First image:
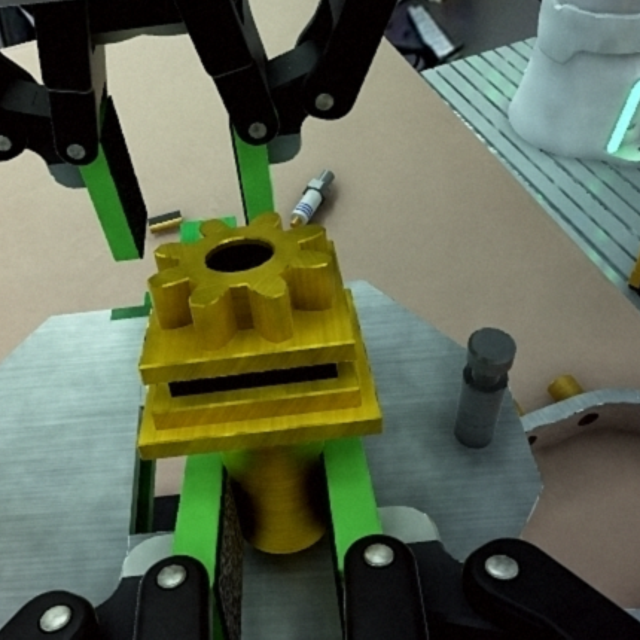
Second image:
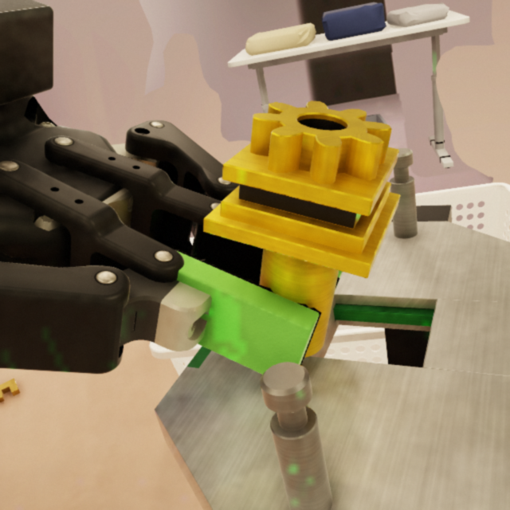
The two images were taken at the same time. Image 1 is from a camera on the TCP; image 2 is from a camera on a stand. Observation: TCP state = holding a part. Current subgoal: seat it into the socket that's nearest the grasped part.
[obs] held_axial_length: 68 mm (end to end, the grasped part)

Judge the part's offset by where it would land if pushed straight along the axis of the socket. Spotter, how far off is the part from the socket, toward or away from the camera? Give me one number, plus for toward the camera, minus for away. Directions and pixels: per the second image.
+11.8 mm
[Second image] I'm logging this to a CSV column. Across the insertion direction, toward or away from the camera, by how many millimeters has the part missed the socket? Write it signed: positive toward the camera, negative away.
11.8
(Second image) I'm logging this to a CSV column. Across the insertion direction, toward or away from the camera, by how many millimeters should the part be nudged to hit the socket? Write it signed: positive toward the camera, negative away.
-11.8
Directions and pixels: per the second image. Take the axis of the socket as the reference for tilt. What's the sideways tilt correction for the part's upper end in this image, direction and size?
Left, 16°
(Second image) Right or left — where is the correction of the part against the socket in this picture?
Right
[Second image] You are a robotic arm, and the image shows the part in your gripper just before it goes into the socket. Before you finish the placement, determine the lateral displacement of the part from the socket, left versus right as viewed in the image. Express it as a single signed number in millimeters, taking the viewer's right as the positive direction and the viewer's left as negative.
-26.7 mm
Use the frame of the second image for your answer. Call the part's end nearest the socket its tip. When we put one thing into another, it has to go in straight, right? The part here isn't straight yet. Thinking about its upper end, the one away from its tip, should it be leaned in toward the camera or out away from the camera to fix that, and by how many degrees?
Out away from the camera, 5 degrees.
